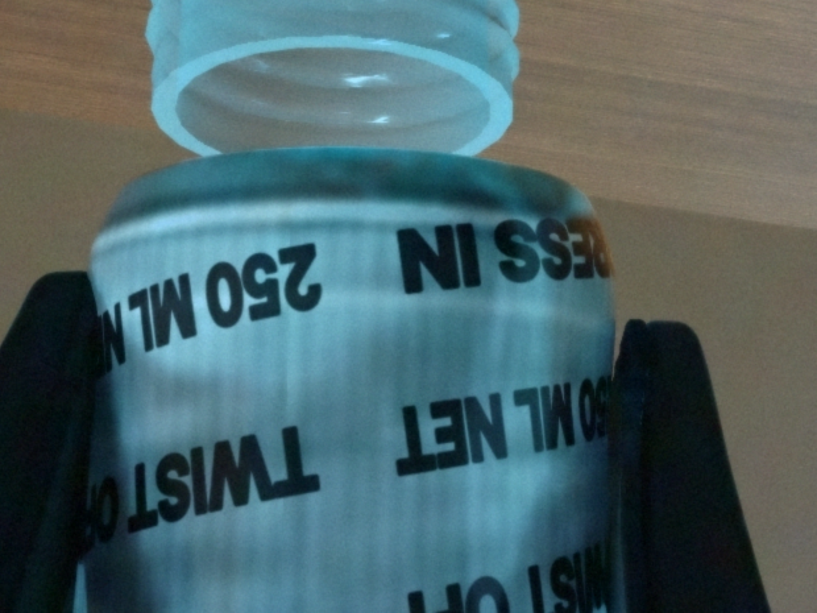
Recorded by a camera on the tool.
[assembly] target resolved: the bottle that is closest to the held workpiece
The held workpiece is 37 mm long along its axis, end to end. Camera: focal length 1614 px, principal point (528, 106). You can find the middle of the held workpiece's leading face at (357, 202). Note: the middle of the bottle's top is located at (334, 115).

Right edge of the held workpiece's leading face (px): (598, 207)
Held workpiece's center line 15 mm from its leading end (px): (351, 439)
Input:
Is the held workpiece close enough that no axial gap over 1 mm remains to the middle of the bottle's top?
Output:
No
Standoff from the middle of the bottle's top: 6 mm
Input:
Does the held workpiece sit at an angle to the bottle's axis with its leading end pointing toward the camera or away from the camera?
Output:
Toward
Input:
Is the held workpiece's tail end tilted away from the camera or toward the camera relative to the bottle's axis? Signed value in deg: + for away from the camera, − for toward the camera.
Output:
8
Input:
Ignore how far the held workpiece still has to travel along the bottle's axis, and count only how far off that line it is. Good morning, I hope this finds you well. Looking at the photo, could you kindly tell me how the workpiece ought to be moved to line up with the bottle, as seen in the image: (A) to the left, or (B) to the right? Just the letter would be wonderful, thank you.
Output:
A
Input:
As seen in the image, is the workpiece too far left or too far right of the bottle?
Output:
Too far right
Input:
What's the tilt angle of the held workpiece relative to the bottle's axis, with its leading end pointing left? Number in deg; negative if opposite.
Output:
-1
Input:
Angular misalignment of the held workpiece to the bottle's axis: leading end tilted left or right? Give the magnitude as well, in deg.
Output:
Right, 1°
